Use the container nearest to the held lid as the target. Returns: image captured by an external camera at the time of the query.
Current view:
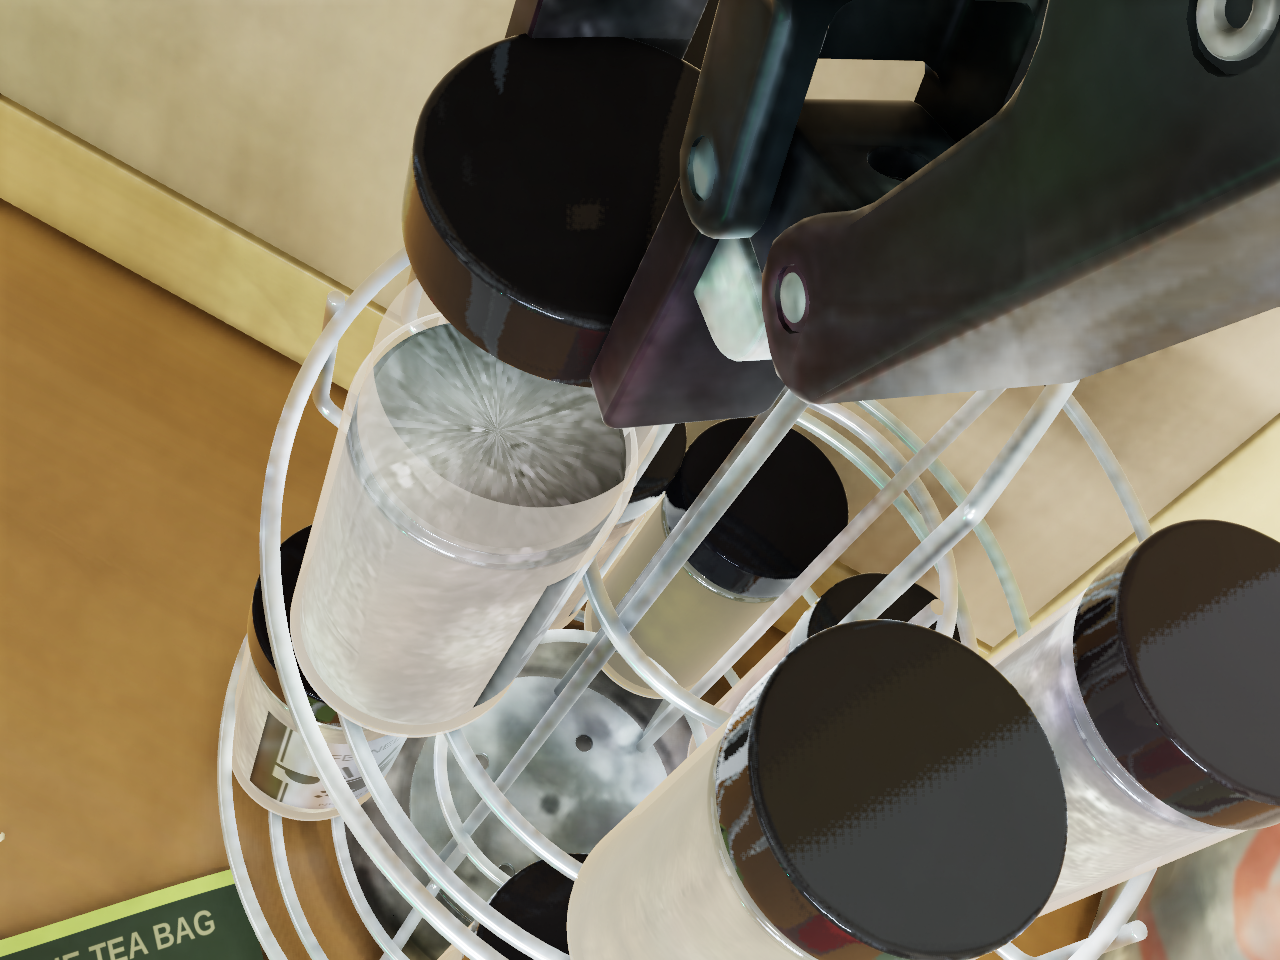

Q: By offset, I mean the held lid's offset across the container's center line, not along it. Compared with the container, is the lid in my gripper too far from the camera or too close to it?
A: It's too far from the camera.

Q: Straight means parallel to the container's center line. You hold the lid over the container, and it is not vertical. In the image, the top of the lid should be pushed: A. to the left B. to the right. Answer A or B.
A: B

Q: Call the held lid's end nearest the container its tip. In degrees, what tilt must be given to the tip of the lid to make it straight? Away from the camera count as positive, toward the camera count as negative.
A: -2°

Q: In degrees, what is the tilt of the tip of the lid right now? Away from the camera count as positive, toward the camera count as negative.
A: +2°
